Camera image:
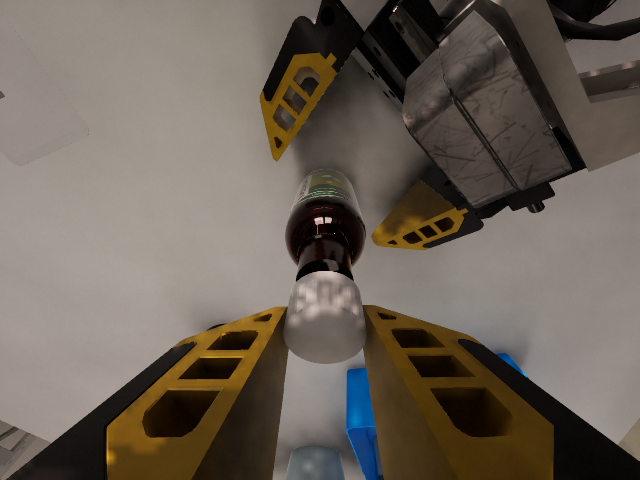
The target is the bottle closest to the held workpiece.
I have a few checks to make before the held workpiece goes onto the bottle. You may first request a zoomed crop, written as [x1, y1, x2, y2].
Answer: [260, 240, 390, 370]
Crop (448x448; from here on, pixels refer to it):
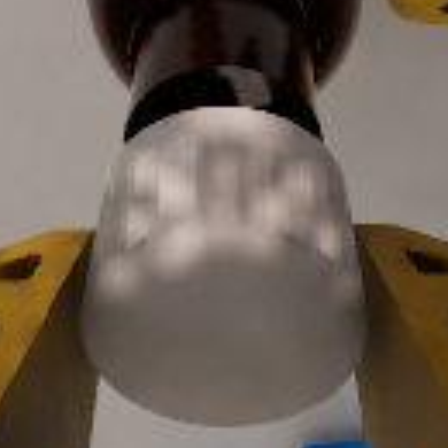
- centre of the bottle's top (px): (222, 147)
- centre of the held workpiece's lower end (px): (224, 203)
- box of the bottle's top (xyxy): [123, 66, 322, 218]
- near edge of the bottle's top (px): (223, 65)
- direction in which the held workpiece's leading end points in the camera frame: [0.03, -0.48, 0.88]
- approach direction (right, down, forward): [0.03, -0.51, 0.86]
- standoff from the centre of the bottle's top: 7.2 mm
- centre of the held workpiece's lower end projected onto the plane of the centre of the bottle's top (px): (225, 163)
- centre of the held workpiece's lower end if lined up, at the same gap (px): (222, 187)
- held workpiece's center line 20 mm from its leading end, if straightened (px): (223, 350)
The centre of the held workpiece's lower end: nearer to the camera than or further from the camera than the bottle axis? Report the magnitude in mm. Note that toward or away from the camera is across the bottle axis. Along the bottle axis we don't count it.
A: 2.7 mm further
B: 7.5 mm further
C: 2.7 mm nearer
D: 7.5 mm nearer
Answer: A
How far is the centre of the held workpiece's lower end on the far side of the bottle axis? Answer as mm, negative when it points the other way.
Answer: 2.7
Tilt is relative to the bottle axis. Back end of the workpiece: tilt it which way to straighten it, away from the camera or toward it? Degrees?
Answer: Away from the camera, 2°
